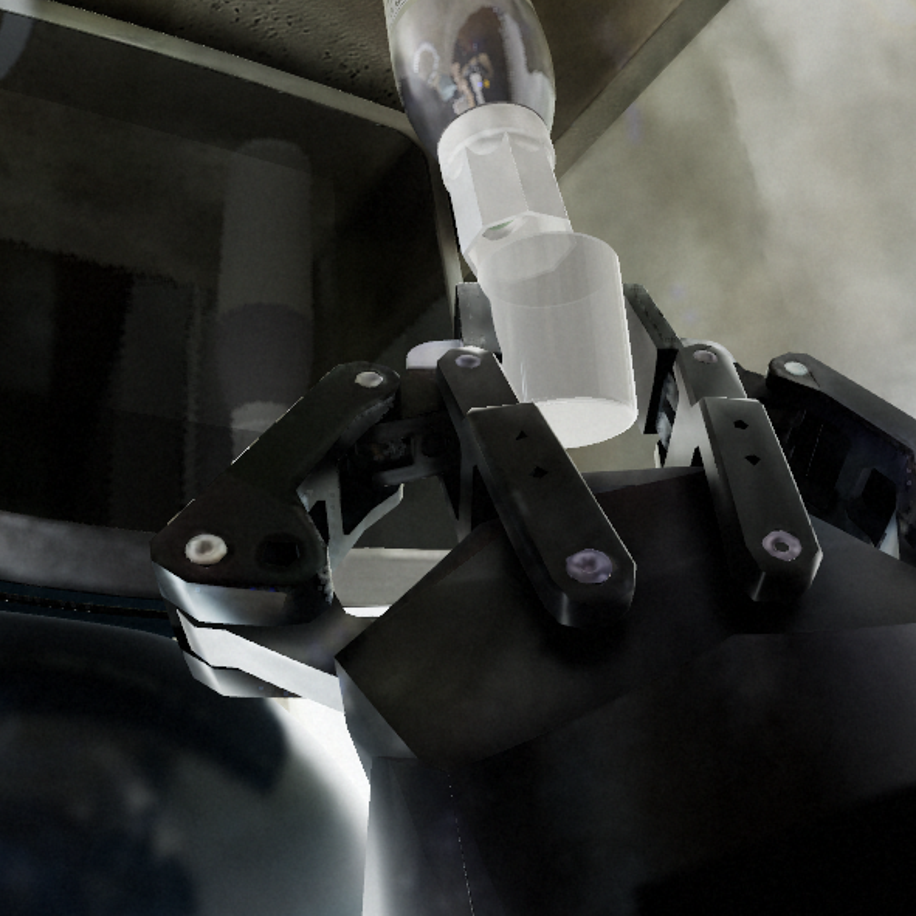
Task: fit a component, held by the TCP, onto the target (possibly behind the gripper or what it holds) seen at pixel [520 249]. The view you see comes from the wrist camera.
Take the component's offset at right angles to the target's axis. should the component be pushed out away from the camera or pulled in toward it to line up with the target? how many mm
pulled in toward the camera, 2 mm

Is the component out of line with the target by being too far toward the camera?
No

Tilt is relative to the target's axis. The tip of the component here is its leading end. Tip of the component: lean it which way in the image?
Left

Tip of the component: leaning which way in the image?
Right

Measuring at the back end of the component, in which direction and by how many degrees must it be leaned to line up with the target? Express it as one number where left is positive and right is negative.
-7°

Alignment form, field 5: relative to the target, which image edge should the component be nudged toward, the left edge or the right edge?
Left edge

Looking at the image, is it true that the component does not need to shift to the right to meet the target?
Yes

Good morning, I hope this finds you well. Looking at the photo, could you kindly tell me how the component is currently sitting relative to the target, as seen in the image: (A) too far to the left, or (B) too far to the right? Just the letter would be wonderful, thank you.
B
